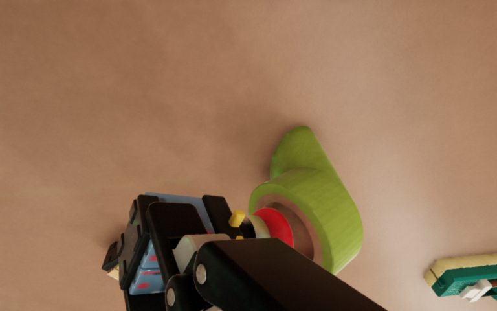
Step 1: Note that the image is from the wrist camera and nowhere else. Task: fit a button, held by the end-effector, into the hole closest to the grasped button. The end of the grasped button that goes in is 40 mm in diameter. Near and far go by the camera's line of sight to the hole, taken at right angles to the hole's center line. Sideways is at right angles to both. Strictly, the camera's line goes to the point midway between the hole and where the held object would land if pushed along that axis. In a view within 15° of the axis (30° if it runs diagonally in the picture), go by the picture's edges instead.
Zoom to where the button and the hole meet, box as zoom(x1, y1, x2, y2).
zoom(70, 21, 360, 311)
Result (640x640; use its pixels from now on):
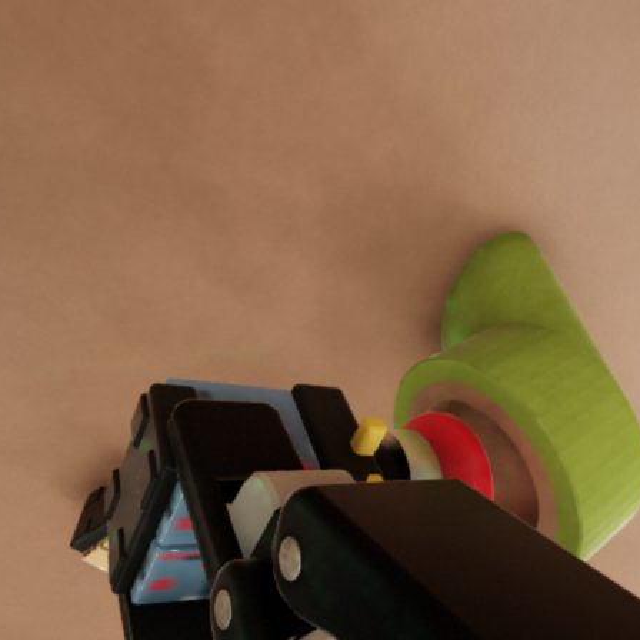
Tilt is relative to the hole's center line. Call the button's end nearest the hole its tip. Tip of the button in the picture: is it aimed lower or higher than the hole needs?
lower
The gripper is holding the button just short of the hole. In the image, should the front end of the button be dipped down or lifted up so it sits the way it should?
up
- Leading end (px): (448,489)
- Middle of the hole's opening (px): (473,474)
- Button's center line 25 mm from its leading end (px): (369,489)
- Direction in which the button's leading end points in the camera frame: [0.82, 0.17, 0.55]
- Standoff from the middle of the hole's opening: 9.3 mm
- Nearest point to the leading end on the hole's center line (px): (449,490)
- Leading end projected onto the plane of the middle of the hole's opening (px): (472,474)
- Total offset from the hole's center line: 0.5 mm
